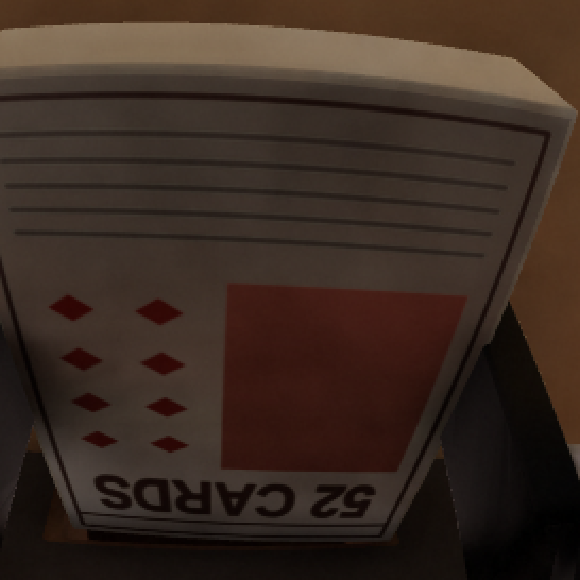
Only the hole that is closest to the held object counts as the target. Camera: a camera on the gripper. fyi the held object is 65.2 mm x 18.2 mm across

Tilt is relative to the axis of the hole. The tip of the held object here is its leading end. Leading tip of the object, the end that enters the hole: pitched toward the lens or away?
Away
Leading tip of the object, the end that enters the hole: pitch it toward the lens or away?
Toward the lens
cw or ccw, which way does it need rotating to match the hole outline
ccw
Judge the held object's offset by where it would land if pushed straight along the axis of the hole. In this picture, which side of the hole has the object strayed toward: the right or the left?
It has strayed toward the right.
